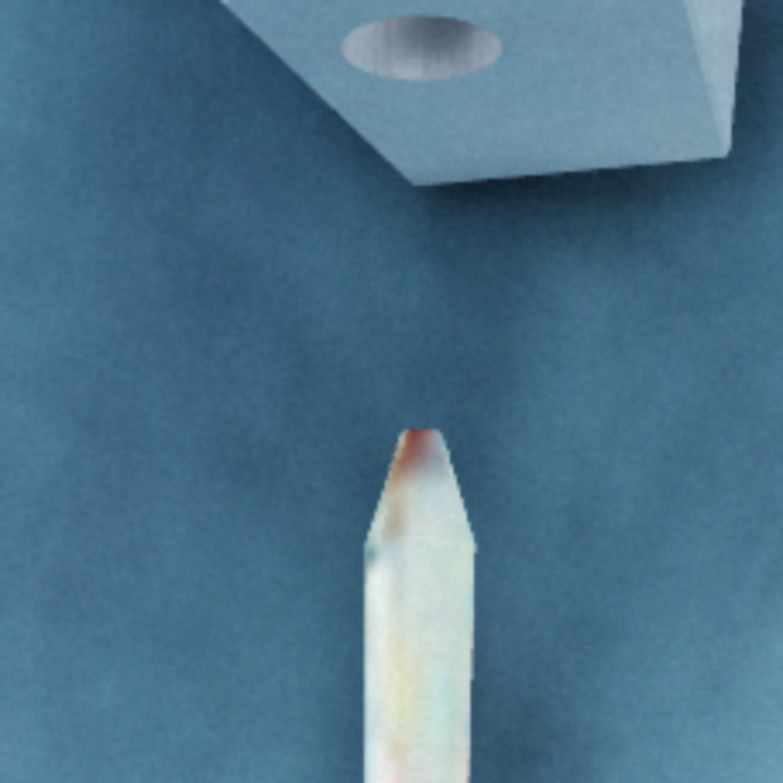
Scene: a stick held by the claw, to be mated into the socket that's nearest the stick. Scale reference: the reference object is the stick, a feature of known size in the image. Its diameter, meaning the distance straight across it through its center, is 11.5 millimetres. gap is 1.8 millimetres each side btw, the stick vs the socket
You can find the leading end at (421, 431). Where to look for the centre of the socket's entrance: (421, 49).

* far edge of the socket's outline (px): (421, 79)
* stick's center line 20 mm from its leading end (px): (418, 636)
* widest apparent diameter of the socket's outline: 160 px
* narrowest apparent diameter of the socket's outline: 64 px
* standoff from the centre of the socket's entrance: 3.2 cm
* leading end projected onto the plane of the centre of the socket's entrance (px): (426, 42)
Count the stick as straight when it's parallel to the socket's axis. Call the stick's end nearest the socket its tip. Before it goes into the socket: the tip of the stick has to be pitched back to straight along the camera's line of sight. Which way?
Toward the lens
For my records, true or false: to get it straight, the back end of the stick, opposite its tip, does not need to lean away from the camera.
False
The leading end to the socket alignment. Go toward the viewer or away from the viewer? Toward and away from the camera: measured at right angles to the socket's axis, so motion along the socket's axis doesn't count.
away
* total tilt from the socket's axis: 5°
